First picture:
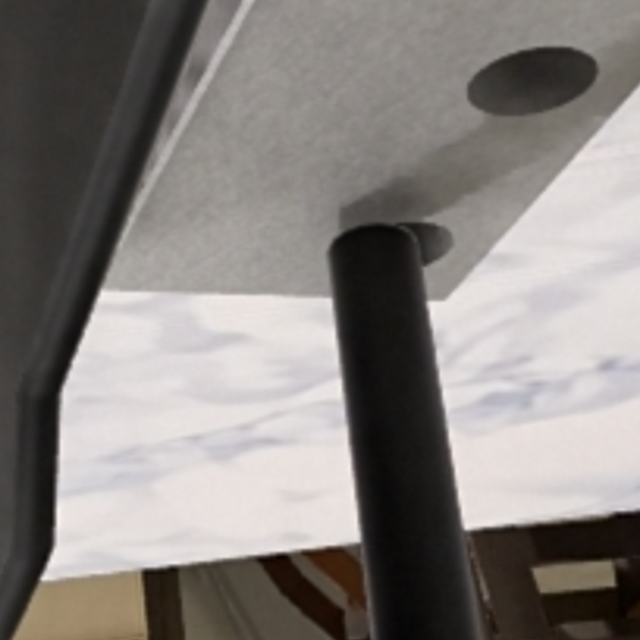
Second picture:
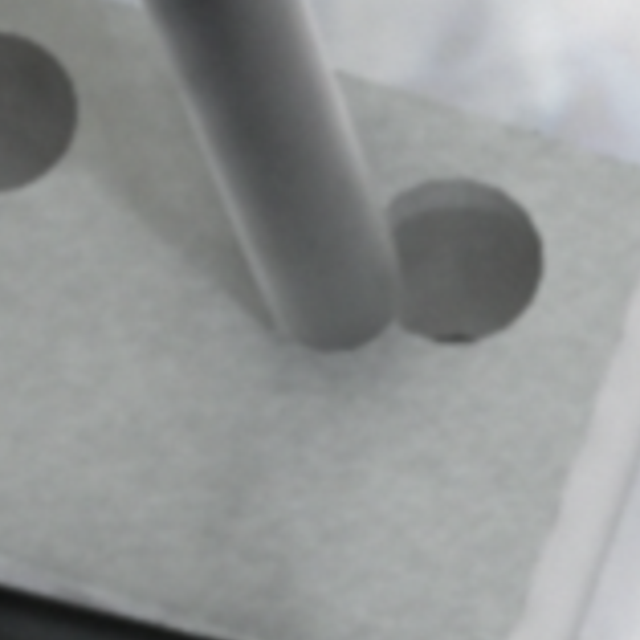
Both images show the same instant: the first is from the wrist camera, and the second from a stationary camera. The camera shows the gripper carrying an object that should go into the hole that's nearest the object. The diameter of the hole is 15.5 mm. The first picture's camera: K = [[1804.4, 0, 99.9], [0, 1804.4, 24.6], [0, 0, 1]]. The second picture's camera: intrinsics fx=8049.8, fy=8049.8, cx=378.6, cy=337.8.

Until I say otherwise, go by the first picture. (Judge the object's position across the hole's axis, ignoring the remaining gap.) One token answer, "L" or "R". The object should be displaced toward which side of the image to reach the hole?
R

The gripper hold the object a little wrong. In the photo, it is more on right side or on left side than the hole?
Left side

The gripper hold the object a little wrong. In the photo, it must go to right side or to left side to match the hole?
Right side

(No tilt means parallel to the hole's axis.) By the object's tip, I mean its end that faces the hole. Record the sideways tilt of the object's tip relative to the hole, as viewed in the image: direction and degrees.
Right, 2°

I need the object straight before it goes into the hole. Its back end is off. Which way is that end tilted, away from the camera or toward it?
Toward the camera.

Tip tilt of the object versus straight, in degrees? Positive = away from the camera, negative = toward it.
+7°

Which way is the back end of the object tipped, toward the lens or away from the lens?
Toward the lens

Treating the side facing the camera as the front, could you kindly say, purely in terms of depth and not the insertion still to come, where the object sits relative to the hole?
In front of it
